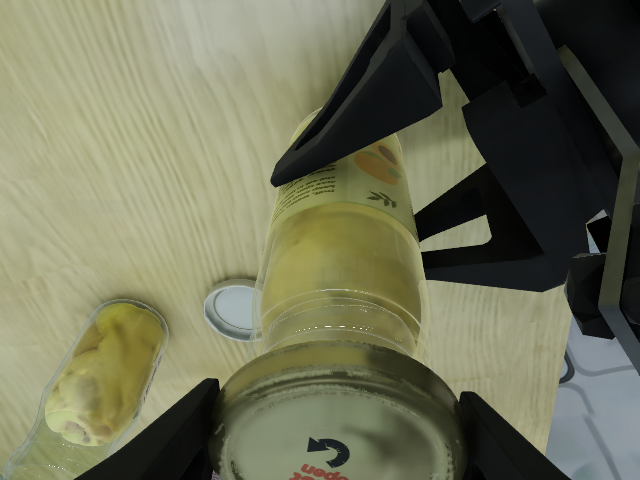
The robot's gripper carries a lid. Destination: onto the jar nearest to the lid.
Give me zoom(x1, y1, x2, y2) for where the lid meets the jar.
zoom(130, 90, 520, 480)
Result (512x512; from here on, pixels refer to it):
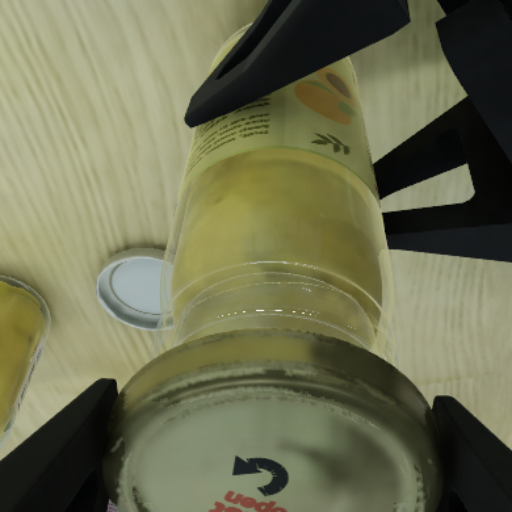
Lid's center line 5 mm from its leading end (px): (270, 475)
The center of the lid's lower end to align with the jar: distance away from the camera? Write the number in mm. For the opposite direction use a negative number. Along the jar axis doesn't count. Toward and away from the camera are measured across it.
10
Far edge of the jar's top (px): (271, 458)
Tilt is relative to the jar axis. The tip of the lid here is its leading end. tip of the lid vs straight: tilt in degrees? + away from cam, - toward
+7.3°
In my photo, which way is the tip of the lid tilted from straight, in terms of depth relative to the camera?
Away from the camera
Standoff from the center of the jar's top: 18 mm
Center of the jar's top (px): (273, 392)
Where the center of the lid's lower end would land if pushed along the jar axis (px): (273, 361)
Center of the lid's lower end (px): (271, 449)
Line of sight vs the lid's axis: 52.5 deg
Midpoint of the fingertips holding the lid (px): (272, 413)
